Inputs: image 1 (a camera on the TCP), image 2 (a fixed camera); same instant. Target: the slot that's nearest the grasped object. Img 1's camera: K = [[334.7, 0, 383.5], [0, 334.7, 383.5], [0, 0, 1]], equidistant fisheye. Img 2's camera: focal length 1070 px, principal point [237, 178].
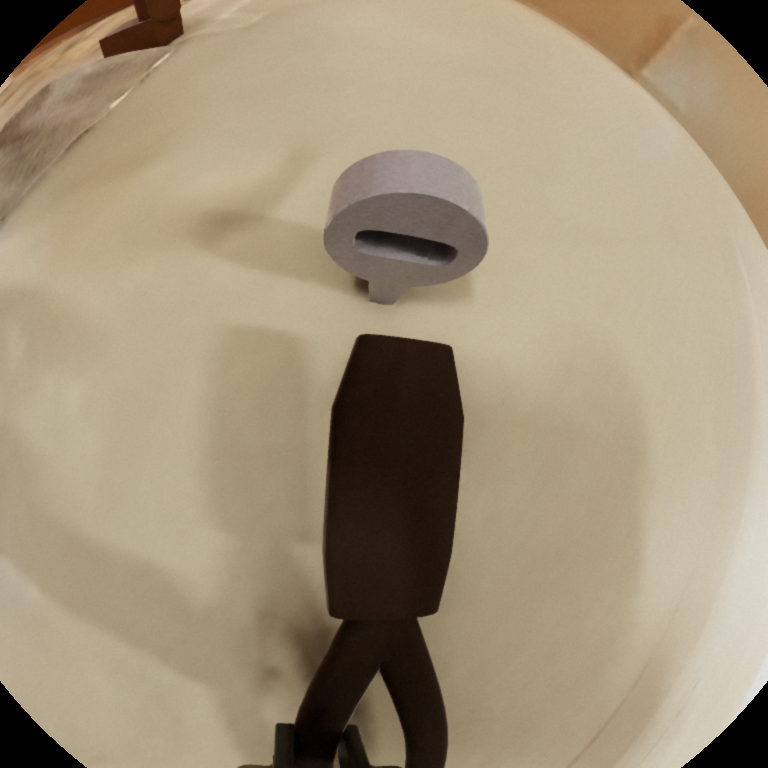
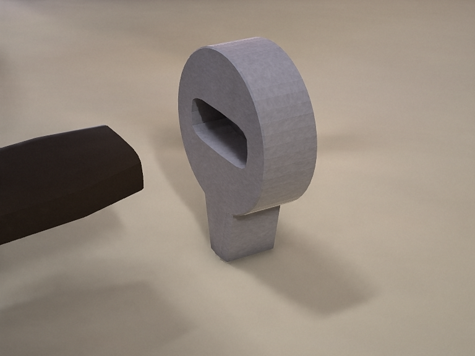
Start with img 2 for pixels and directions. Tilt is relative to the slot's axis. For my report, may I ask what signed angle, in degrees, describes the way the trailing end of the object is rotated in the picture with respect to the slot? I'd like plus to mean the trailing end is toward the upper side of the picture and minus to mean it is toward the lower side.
-5°

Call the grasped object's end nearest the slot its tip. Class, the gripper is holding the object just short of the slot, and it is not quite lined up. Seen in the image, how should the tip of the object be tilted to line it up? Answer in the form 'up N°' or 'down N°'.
down 5°
